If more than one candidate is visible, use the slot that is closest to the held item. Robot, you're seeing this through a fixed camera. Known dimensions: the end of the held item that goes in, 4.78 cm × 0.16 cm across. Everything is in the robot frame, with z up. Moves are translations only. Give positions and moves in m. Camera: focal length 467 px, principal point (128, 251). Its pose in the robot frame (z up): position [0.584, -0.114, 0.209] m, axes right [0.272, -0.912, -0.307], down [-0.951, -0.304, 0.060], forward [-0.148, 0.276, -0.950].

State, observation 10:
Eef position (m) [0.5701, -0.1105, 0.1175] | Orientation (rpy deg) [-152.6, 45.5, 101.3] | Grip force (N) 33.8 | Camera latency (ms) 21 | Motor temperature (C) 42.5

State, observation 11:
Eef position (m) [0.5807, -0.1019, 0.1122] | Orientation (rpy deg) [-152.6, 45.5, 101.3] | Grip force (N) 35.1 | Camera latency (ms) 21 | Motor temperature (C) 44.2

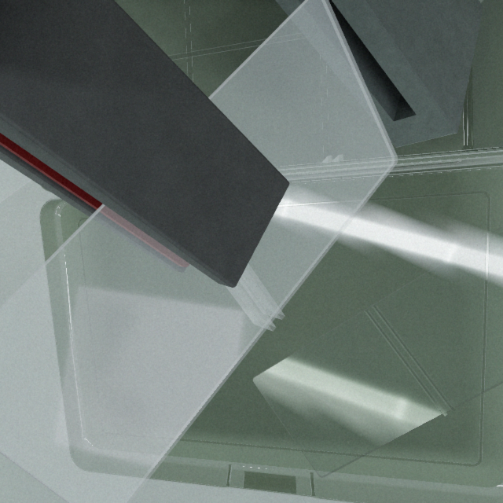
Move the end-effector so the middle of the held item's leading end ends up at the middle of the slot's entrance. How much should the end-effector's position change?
[0.0078, 0.0036, -0.0042]
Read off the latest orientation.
[-152.6, 45.5, 101.3]
